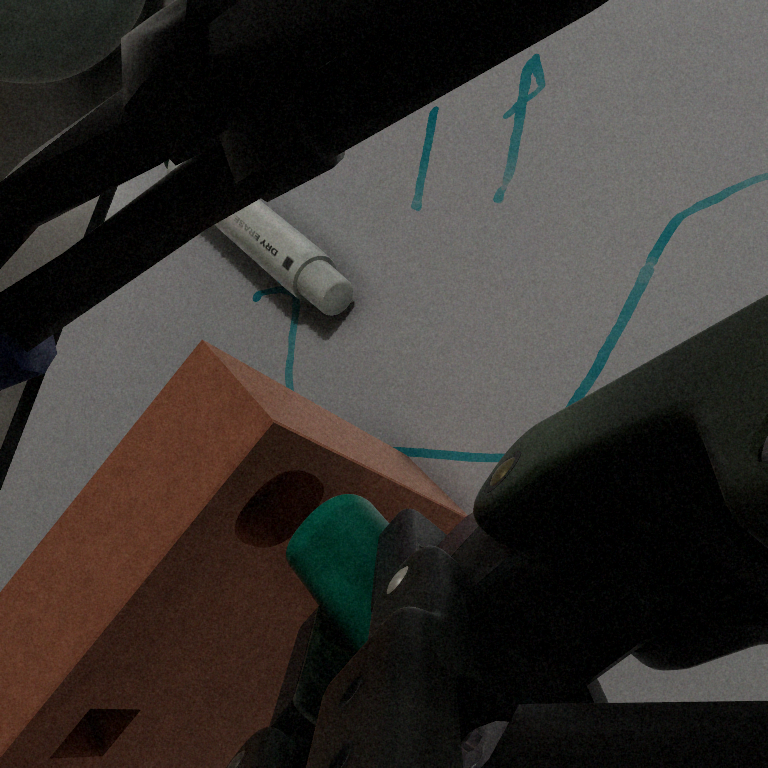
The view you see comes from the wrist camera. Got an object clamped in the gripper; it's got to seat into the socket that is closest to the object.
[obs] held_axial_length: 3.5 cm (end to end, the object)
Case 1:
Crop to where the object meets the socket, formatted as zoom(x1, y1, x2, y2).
zoom(200, 370, 480, 650)
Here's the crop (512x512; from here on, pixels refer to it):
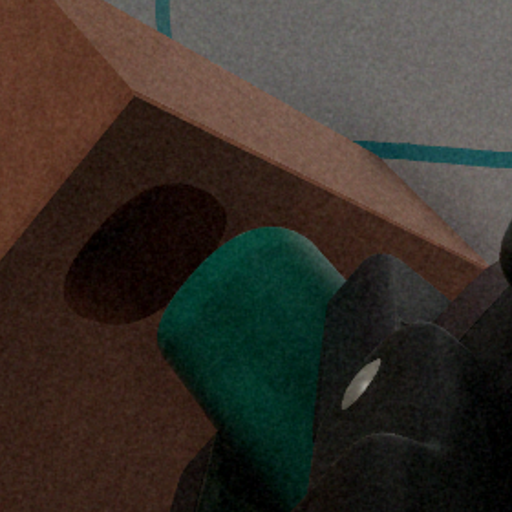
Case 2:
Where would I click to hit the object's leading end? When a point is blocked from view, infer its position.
(238, 298)
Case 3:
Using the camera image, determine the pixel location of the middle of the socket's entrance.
(147, 255)
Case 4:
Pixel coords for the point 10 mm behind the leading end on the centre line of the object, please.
(292, 364)
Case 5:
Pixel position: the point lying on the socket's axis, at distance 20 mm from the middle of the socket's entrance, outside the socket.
(246, 381)
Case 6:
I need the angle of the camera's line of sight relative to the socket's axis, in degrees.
54
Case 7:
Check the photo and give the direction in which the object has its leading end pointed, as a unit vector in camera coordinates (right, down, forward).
[-0.57, -0.53, 0.63]
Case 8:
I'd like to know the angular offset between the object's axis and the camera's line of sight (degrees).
57
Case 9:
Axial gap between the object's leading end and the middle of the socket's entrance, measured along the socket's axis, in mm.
14.4 mm
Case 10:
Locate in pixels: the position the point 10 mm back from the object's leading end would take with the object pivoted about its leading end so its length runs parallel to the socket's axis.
(294, 365)
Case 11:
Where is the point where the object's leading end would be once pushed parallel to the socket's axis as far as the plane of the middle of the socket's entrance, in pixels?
(167, 211)
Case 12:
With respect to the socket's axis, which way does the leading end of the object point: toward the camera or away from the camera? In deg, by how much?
1° away
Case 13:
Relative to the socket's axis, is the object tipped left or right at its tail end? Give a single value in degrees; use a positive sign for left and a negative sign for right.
0
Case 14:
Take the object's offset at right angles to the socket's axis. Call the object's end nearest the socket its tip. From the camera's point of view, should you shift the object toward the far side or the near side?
The far side
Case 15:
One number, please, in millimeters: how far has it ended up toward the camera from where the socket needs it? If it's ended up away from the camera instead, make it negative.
+4.0 mm
